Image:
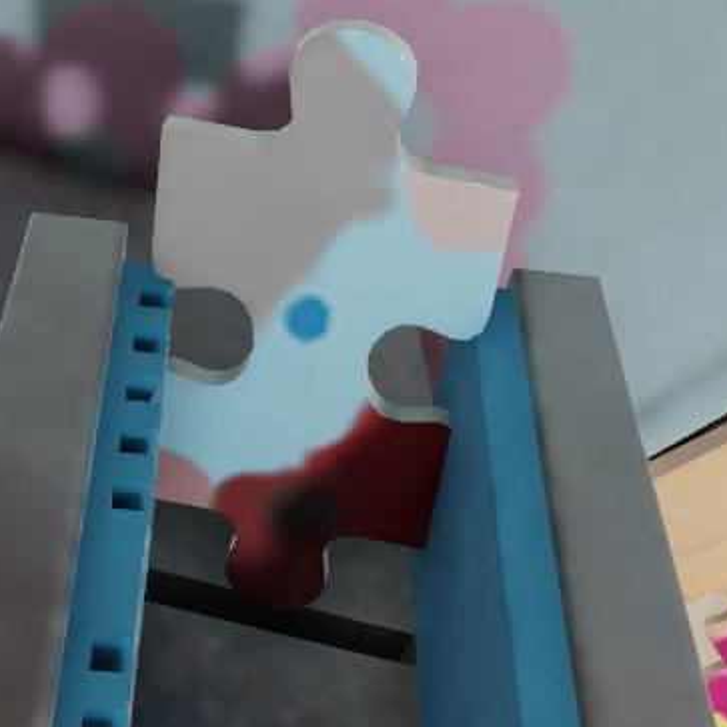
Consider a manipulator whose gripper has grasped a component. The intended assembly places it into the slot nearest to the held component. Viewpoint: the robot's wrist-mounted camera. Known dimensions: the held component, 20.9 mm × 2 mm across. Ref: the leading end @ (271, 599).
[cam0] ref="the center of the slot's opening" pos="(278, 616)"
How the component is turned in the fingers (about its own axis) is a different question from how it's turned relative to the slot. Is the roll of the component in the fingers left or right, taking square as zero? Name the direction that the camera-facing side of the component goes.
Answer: left
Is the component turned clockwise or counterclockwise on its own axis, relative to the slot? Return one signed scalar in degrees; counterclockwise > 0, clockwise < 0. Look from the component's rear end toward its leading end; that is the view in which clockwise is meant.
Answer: -11
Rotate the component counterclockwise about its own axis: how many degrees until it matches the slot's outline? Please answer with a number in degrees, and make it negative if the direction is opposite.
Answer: 11
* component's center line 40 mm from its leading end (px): (356, 57)
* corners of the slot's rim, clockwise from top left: (134, 564), (414, 634), (418, 667), (131, 597)
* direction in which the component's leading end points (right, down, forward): [-0.14, 0.83, 0.54]
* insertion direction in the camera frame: [-0.37, 0.76, 0.53]
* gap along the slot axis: 3.1 mm
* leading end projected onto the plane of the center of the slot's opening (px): (256, 629)
